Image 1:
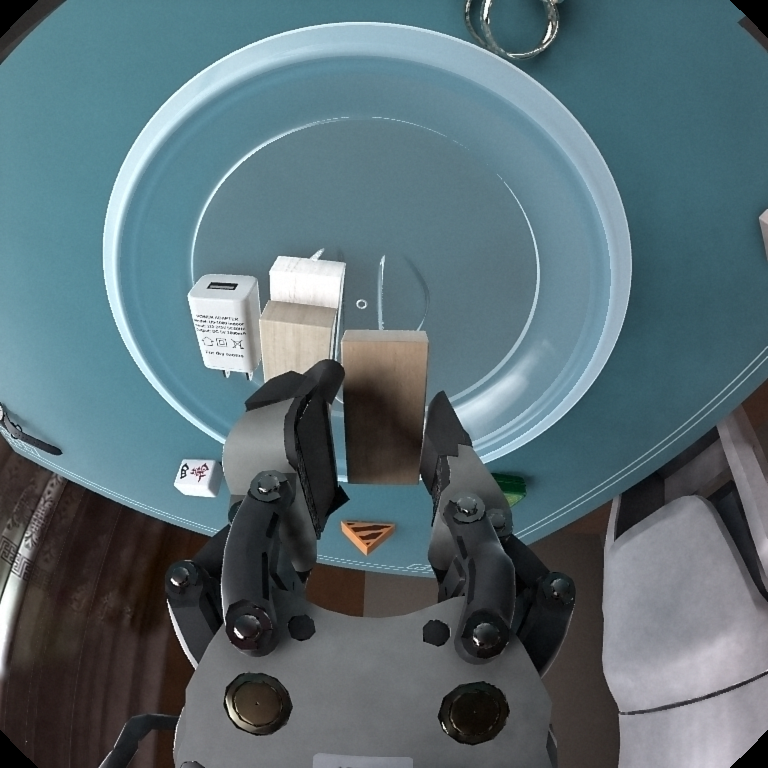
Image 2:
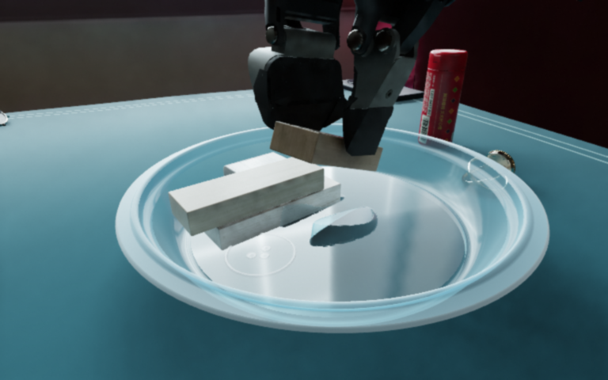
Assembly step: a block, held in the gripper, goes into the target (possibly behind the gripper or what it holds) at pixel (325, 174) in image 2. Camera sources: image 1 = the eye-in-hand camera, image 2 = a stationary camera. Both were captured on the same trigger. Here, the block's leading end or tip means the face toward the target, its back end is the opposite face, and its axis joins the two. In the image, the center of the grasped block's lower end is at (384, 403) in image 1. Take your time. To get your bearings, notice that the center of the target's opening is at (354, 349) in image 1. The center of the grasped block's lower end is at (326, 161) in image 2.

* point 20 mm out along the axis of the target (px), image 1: (349, 385)
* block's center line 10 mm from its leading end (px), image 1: (384, 415)
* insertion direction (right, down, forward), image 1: [0.03, -0.72, 0.69]
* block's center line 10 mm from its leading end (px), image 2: (331, 143)
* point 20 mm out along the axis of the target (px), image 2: (325, 142)
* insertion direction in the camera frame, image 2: [0.01, 0.89, 0.45]
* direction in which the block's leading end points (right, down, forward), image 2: [-0.25, 0.95, 0.18]
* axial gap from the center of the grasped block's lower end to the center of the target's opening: 16.0 mm
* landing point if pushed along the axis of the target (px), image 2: (326, 187)
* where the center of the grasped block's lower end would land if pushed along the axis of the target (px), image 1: (385, 374)
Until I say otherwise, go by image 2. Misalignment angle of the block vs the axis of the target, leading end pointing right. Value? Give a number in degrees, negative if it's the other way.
-14
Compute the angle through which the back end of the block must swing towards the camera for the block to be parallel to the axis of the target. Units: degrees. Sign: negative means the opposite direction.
17
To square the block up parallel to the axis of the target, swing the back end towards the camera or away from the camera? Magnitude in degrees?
towards, 17 deg
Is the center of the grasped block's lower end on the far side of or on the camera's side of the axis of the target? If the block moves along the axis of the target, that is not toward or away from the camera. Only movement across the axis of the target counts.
camera's side
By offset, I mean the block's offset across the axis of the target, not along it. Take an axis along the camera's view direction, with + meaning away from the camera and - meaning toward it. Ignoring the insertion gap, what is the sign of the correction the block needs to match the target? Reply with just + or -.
+
